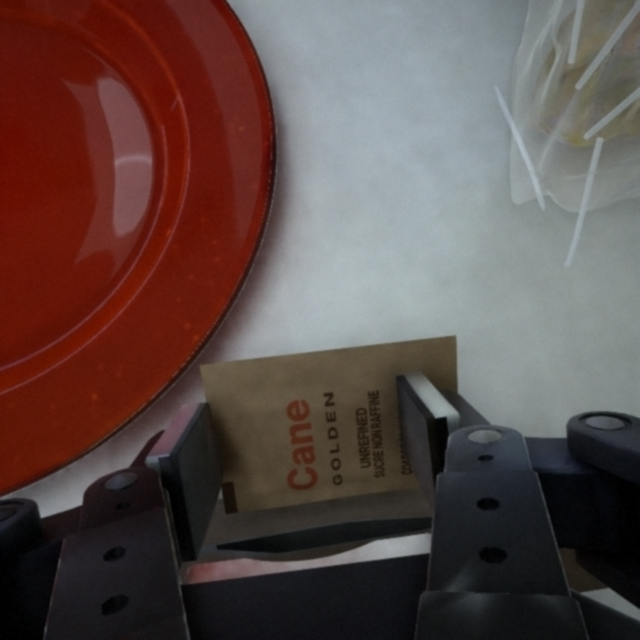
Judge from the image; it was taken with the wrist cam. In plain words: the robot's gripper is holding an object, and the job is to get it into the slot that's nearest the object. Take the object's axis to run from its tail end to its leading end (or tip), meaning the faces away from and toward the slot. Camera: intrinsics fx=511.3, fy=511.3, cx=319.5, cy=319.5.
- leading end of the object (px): (344, 497)
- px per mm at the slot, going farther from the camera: 2.6
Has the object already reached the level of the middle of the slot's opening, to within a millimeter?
no
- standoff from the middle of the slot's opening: 5.6 mm
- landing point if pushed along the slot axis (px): (346, 515)
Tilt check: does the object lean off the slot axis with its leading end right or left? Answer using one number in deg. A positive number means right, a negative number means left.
0
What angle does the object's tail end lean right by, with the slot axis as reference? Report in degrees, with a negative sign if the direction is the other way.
0
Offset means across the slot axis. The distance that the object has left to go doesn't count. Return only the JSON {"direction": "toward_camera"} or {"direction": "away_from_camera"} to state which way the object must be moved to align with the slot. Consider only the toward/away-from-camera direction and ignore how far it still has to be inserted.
{"direction": "toward_camera"}
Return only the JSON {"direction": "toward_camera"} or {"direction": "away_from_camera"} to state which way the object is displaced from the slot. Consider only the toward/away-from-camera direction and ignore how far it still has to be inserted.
{"direction": "away_from_camera"}
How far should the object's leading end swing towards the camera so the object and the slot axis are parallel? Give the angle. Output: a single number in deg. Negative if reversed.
0
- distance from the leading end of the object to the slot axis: 6.7 mm
